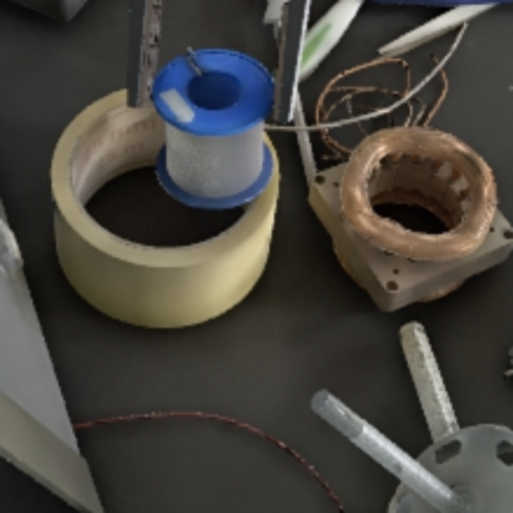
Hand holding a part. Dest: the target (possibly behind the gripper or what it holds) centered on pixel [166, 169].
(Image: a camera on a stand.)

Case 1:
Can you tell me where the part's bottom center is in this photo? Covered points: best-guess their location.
[214, 166]

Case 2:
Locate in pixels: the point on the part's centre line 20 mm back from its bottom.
[214, 132]

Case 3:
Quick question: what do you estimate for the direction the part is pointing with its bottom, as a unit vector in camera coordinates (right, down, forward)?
[-0.03, 0.73, 0.68]

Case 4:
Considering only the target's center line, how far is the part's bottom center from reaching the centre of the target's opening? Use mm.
8 mm

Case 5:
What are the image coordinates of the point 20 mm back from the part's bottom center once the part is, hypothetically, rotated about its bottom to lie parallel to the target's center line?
[217, 136]

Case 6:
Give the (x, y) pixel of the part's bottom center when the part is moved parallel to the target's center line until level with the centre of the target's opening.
[213, 176]

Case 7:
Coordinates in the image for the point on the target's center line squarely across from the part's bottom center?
[167, 159]

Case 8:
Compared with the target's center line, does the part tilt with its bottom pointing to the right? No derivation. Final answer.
yes

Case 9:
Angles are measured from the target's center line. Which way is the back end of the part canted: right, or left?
It's canted left.

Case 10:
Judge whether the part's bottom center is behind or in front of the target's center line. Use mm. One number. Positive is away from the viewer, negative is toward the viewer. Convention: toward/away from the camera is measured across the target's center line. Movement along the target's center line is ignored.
-2

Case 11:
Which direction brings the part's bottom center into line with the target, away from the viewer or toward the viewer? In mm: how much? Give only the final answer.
2 mm away

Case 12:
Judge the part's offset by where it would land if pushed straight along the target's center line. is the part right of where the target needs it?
yes

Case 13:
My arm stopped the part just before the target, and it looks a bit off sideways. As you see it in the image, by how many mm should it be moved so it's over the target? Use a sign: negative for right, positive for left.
+20 mm

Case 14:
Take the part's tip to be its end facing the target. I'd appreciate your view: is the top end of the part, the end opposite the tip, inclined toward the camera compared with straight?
No

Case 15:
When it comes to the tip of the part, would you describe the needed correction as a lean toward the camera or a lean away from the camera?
Away
